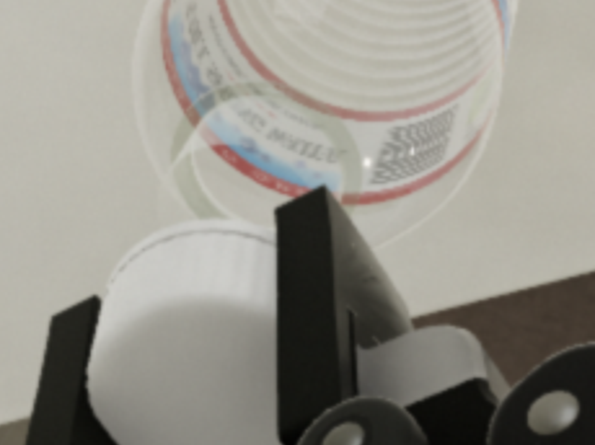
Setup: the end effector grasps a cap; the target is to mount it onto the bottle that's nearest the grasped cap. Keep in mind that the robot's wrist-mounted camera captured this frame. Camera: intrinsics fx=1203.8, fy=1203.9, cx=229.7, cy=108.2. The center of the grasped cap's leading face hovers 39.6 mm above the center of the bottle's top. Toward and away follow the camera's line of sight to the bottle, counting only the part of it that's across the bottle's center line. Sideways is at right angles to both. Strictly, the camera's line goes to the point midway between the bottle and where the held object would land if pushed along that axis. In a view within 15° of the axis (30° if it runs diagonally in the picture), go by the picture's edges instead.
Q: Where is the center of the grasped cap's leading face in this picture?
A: (219, 318)
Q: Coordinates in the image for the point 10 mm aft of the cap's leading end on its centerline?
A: (213, 371)
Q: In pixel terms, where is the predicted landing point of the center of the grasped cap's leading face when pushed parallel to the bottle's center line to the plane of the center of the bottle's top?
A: (296, 159)
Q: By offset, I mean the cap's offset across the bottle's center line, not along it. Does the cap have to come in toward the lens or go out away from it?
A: out
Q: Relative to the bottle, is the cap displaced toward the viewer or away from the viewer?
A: Toward the viewer
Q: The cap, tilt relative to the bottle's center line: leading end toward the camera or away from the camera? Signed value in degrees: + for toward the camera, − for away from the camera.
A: -6.7
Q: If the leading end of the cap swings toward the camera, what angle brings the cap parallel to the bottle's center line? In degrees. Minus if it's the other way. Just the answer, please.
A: +6.7
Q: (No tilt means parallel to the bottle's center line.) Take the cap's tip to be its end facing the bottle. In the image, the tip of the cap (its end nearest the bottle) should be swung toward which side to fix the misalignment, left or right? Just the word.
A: right
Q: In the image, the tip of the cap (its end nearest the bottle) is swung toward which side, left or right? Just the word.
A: left
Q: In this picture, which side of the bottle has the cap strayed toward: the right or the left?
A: It has strayed toward the right.
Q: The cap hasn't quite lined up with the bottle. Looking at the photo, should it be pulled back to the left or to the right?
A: It should be pulled back to the left.
